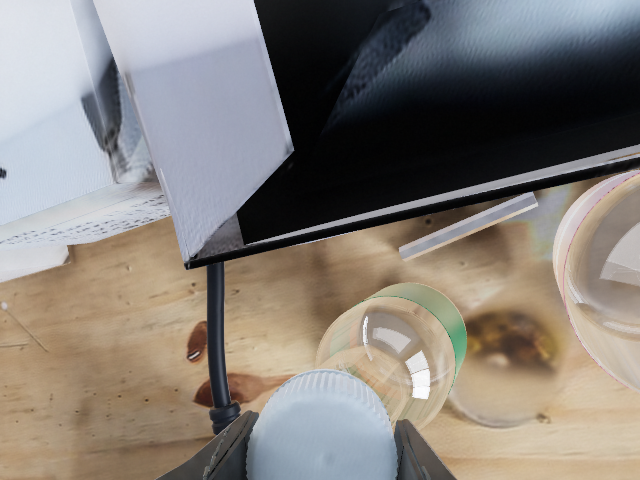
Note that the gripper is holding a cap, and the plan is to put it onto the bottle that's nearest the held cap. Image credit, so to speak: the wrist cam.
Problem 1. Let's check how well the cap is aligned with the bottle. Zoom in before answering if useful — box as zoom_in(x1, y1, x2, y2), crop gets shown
zoom_in(220, 270, 430, 480)
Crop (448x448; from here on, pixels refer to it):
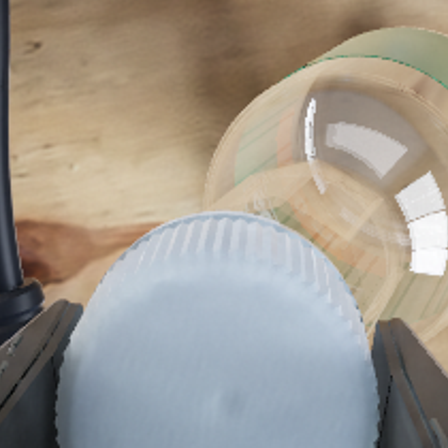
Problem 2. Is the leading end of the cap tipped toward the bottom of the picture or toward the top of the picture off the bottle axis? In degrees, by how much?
7° down
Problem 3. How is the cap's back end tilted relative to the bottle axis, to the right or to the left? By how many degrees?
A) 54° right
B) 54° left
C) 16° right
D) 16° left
C
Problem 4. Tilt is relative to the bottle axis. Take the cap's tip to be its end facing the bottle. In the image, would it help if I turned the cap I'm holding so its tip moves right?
Yes
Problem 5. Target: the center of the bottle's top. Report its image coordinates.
(266, 300)
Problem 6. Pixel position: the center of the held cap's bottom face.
(223, 352)
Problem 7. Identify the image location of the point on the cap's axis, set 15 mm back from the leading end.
(218, 392)
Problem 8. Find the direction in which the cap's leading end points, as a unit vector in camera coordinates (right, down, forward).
[0.04, 0.05, 1.00]
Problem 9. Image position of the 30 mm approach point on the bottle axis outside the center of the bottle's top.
(183, 397)
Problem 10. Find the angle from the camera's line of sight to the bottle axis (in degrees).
25
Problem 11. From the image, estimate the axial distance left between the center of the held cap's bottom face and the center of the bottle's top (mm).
16.6
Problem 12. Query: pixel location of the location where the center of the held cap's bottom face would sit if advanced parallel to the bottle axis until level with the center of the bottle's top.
(265, 303)
